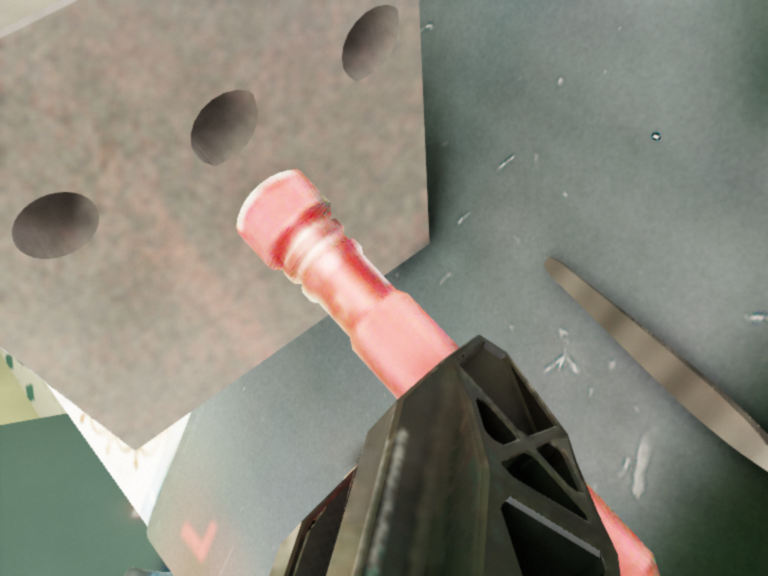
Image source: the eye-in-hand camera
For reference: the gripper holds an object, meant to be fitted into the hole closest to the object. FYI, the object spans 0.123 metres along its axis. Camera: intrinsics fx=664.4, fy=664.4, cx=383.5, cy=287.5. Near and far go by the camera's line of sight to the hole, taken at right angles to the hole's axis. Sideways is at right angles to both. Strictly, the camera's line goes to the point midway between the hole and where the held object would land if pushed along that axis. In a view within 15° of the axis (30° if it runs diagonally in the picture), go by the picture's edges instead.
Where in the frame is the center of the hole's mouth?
[225, 128]
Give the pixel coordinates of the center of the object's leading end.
[265, 200]
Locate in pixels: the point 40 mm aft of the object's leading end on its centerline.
[420, 368]
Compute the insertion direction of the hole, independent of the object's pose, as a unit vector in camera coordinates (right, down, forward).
[-0.61, -0.65, 0.45]
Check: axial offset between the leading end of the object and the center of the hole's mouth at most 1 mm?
No
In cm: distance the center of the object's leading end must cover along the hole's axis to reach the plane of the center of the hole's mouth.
2.3 cm
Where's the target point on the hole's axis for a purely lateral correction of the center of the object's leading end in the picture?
[291, 198]
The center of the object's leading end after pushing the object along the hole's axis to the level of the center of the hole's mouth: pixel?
[200, 127]
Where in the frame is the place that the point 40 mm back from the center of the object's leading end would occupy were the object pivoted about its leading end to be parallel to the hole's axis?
[410, 360]
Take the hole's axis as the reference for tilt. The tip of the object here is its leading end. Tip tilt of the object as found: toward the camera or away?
As found, the tip is tilted 11° toward the camera.
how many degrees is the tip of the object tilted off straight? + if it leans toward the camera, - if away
+11°
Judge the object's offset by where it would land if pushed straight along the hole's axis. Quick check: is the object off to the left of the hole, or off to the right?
It's off to the left.
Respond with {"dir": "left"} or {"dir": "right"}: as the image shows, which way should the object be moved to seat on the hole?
{"dir": "right"}
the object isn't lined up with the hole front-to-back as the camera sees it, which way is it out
forward, toward the camera
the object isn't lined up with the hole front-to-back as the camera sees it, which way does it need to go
back, away from the camera
